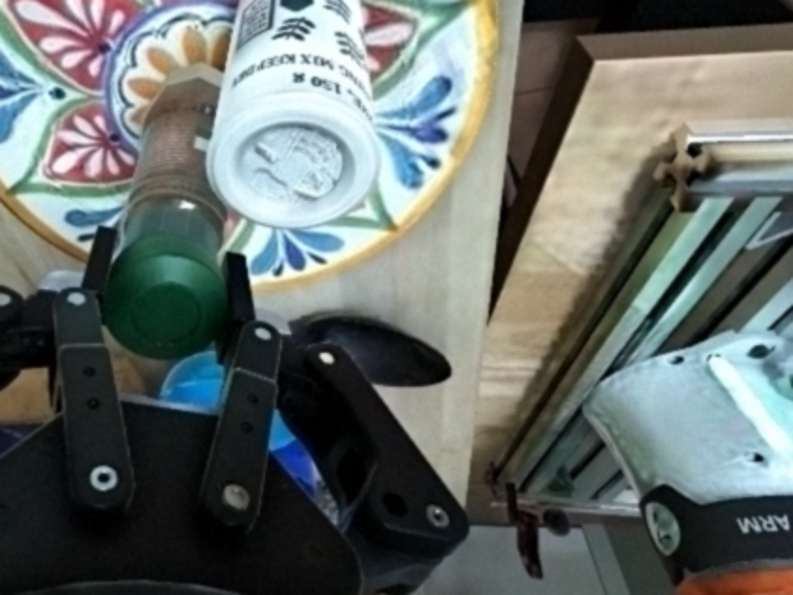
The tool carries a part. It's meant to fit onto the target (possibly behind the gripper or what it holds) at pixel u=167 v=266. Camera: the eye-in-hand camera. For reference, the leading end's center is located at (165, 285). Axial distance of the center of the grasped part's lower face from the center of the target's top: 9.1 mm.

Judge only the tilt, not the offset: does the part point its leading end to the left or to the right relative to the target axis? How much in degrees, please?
6 degrees left
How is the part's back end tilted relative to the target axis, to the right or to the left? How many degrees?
6 degrees right
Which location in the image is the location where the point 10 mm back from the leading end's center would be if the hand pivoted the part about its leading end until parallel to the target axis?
(161, 308)
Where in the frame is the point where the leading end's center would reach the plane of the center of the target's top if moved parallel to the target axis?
(168, 266)
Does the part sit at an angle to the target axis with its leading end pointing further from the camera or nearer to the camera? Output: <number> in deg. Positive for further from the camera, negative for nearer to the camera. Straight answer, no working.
19
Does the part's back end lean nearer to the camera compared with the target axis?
Yes
